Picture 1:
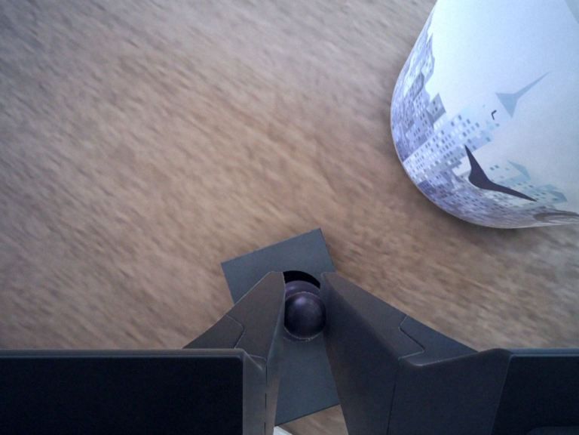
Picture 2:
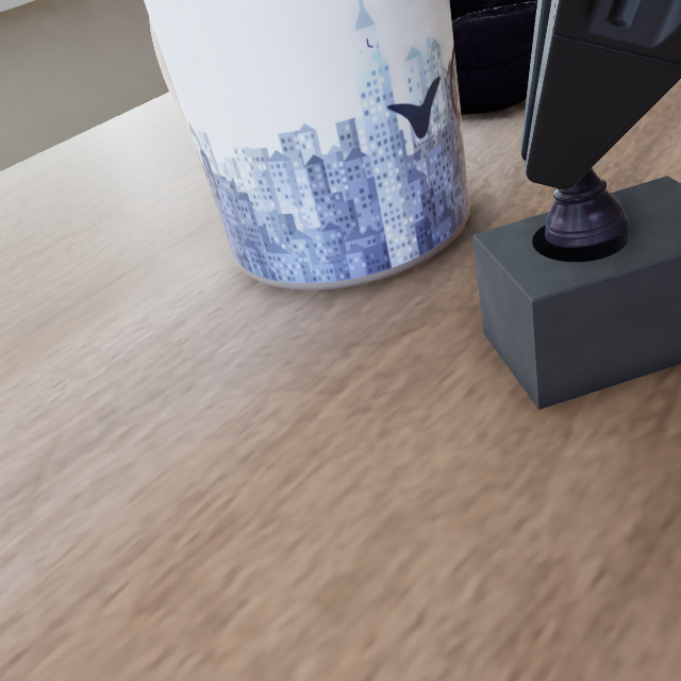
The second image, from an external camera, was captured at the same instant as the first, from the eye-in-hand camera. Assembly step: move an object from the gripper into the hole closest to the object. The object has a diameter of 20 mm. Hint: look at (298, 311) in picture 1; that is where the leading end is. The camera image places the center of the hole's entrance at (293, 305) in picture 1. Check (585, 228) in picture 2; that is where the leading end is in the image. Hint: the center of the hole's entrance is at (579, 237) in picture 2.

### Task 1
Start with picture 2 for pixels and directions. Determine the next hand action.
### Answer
Swing the object's back end 7 degrees right and 3 degrees closer to the camera, pivoting on its leading end. Move the object 1.5 mm left and 1.9 mm closer to the camera. Then guide it straight in.
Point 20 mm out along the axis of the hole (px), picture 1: (291, 315)
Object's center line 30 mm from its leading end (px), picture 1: (305, 316)
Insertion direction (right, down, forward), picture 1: [0.04, 0.08, 1.00]
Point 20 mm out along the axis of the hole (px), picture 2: (578, 163)
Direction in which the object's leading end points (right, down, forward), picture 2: [0.31, 0.82, 0.48]
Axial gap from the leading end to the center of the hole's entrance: 1.3 mm
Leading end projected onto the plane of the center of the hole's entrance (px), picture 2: (586, 233)
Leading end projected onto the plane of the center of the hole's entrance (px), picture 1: (298, 310)

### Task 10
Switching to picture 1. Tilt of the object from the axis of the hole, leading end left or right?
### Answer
Left

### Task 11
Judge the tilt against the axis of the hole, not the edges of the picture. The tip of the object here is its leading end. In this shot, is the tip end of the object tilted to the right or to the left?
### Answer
It's tilted to the left.

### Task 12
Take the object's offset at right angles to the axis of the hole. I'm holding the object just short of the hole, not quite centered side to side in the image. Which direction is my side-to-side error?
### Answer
Rightward.

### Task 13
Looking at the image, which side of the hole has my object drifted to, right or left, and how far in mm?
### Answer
Right, 1.7 mm
